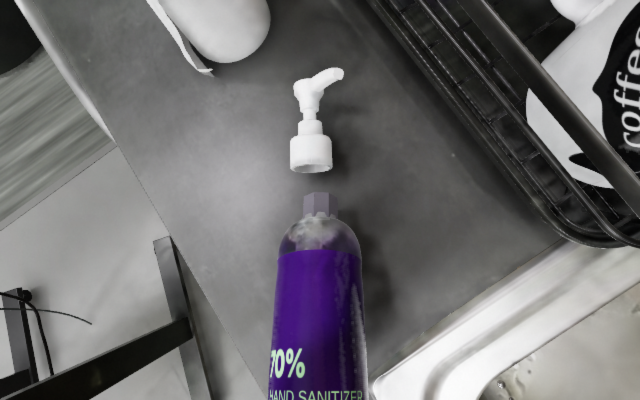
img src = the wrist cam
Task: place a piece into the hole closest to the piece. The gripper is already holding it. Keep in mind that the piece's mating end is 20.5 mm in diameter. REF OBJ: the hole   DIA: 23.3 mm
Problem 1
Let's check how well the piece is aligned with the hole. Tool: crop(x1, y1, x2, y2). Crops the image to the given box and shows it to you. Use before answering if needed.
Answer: crop(220, 100, 430, 310)
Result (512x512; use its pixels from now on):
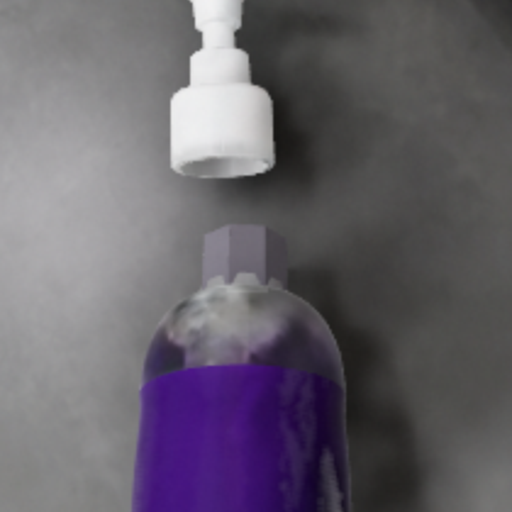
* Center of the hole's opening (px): (223, 167)
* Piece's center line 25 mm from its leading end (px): (243, 337)
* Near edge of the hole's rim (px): (222, 157)
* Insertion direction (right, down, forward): [-0.04, -0.99, 0.12]
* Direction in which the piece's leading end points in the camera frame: [0.01, -0.89, 0.46]
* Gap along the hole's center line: 21.5 mm
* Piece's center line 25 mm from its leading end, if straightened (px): (248, 343)
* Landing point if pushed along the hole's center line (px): (241, 161)
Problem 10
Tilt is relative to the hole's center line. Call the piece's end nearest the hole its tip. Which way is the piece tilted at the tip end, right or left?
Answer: Right
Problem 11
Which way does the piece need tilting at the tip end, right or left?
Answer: Left
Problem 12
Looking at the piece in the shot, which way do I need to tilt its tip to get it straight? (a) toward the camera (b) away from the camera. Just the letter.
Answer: a
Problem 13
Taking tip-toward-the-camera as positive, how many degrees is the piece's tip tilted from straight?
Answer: -21 degrees
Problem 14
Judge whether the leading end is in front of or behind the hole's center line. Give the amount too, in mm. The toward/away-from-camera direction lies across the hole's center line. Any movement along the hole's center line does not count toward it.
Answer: Can't tell exactly from this view: probably between 13.0 mm in front and 1.0 mm behind. I'd look again from closer, or from another side.
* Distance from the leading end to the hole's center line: 8.3 mm
